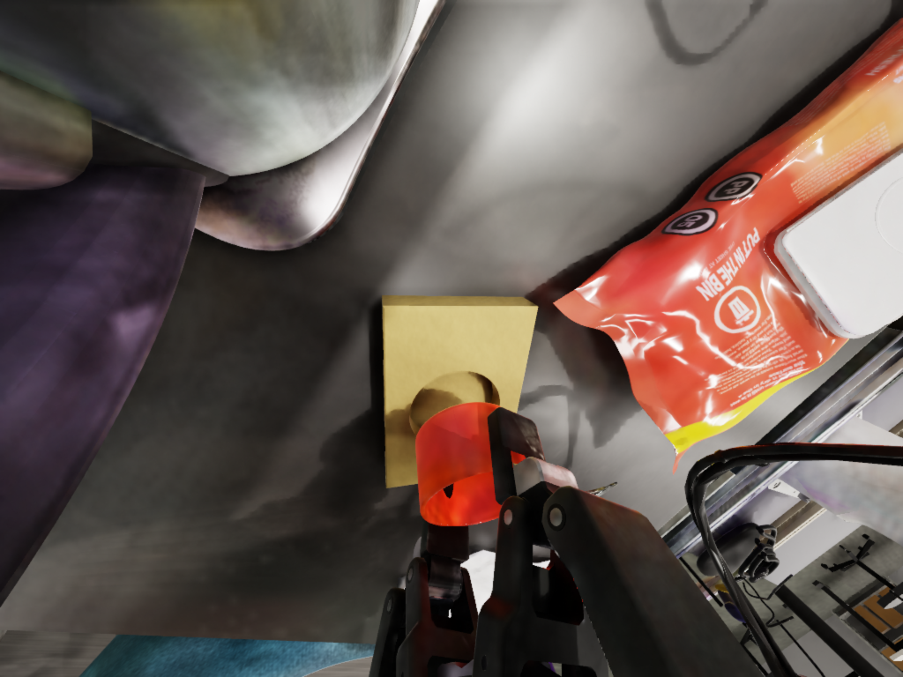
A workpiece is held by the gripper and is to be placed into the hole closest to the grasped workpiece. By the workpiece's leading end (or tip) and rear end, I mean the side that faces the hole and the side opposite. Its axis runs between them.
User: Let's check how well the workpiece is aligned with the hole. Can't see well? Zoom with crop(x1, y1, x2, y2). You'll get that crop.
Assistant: crop(320, 330, 560, 570)
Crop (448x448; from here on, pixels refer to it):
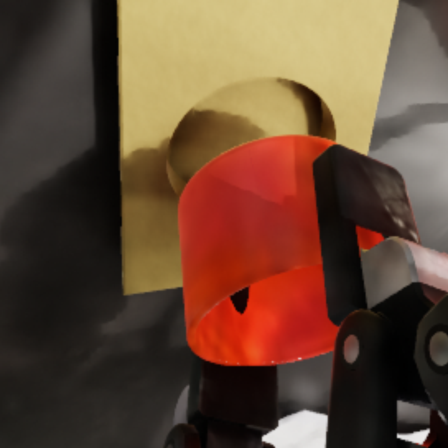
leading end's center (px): (269, 189)
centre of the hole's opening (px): (254, 152)
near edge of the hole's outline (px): (226, 84)
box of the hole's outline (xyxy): [166, 77, 335, 220]
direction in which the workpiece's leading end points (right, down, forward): [-0.19, -0.62, 0.76]
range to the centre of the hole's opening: 16.8 cm
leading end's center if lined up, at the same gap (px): (268, 189)
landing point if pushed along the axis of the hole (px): (254, 152)

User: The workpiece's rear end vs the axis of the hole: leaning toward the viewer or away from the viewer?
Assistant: away

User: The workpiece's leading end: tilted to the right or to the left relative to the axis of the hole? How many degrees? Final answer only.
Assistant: right, 7°
